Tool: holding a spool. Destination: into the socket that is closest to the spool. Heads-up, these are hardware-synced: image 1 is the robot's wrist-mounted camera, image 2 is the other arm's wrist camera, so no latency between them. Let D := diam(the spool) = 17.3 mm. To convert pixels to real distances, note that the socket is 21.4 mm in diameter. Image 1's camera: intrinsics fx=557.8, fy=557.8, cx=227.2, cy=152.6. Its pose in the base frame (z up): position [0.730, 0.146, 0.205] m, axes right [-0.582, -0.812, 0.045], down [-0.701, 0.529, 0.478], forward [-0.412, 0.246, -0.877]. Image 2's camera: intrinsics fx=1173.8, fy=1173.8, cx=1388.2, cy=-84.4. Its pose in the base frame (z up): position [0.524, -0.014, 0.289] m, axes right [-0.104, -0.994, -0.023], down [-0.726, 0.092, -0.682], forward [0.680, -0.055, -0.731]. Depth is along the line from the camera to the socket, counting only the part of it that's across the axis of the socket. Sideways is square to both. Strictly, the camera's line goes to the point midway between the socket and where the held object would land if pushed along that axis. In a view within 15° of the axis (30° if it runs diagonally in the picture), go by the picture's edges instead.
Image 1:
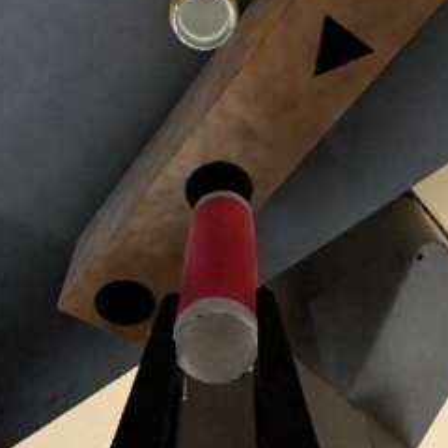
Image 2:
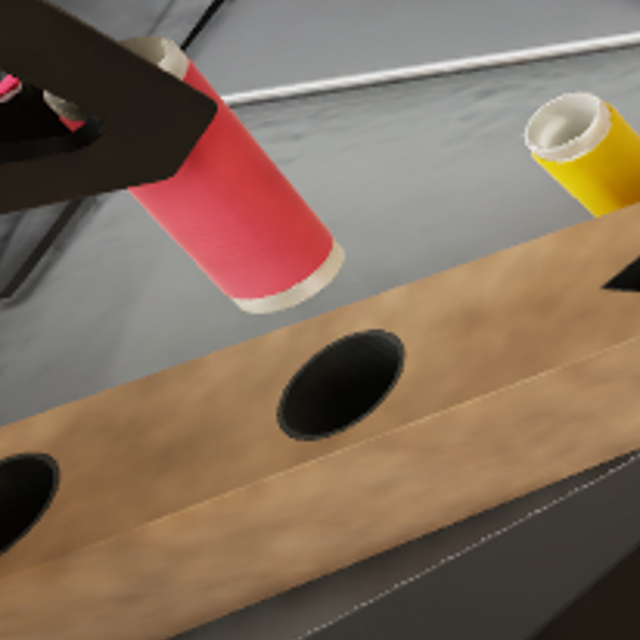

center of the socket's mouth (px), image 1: (219, 190)
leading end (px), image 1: (222, 217)
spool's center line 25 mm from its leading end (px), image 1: (220, 261)
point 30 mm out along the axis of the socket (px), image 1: (222, 245)
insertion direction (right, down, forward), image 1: [-0.05, -0.48, 0.88]
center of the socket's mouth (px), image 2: (342, 383)
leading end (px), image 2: (292, 277)
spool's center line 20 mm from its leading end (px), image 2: (235, 212)
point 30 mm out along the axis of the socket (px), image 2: (237, 322)
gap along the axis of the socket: 30.4 mm
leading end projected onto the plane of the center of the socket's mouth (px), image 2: (391, 341)
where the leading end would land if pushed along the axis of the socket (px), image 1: (219, 164)
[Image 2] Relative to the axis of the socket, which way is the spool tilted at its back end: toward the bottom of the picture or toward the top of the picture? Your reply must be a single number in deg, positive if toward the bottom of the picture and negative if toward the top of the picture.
-10
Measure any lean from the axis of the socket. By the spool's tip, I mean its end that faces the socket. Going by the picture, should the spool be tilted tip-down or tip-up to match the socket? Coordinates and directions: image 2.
tip-up
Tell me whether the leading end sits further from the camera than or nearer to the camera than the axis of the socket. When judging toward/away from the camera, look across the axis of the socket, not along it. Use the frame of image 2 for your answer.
nearer
